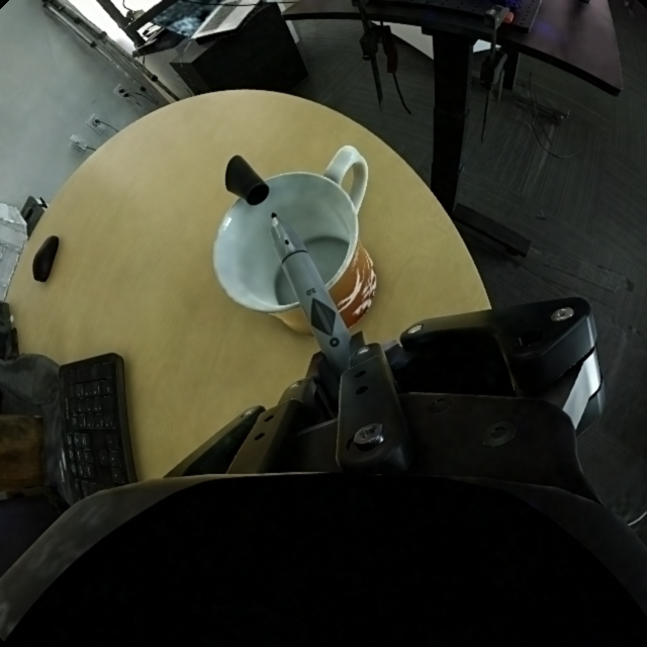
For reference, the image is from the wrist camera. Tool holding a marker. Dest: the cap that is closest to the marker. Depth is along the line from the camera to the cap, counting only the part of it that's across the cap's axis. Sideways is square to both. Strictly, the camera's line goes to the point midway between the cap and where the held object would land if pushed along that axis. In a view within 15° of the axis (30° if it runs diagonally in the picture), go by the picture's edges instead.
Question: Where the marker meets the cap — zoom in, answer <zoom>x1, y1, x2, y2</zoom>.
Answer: <zoom>230, 160, 340, 270</zoom>
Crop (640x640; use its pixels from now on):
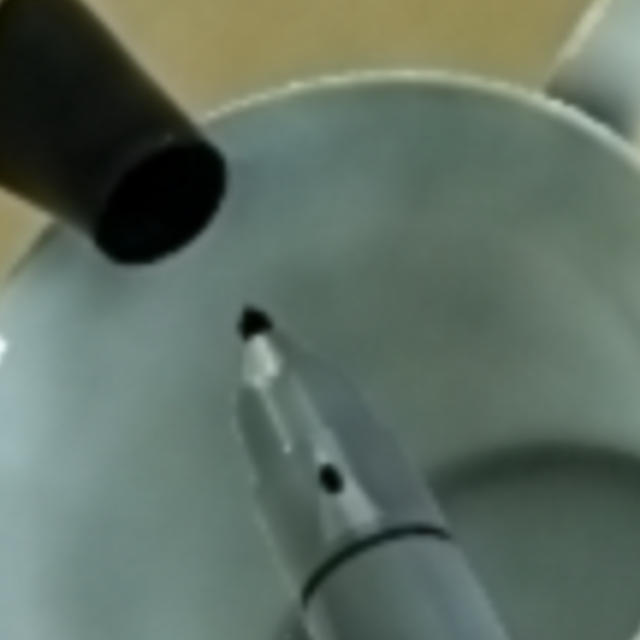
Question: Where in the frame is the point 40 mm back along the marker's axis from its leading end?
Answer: (394, 610)
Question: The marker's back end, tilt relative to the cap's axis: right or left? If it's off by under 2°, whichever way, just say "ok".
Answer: left
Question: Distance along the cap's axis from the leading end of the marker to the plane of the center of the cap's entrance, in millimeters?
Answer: 16.3 mm
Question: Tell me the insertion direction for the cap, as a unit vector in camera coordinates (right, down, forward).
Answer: [-0.59, -0.75, 0.30]
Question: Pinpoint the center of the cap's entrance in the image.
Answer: (161, 203)
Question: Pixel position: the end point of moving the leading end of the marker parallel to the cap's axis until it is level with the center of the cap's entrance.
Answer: (165, 216)
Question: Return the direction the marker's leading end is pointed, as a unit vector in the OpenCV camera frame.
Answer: [-0.41, -0.86, 0.31]
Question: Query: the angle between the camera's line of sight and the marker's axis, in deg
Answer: 49°
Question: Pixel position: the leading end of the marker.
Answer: (243, 303)
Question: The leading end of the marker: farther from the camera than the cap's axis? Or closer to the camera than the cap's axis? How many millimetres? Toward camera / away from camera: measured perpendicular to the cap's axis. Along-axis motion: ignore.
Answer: farther, 2.0 mm
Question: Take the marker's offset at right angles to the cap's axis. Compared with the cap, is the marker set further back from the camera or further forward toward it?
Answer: Further back
